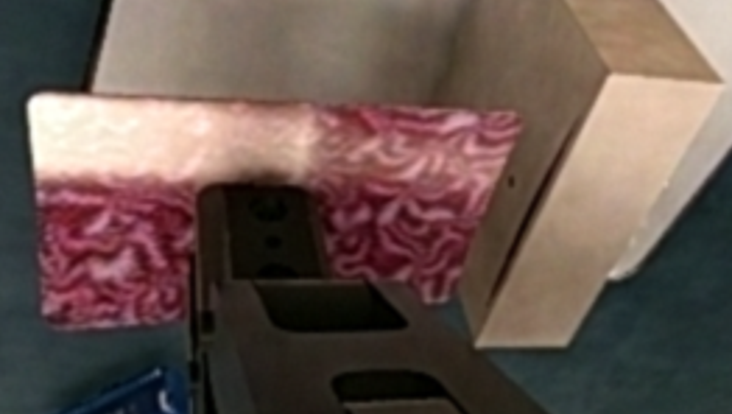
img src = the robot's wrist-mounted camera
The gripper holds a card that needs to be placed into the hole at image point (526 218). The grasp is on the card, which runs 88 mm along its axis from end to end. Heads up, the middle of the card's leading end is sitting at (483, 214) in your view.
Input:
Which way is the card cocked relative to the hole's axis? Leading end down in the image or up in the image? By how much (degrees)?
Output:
up, 2.2°

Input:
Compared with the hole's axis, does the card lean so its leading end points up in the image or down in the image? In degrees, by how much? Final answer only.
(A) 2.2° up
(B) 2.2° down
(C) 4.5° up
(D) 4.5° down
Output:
A

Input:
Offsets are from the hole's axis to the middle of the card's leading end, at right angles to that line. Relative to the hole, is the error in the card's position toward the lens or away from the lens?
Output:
Toward the lens
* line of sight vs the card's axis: 66.3°
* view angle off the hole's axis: 63.4°
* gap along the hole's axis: 20 mm
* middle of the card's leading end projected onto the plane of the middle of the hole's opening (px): (567, 217)
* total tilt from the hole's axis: 2.2°
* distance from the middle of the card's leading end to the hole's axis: 19 mm
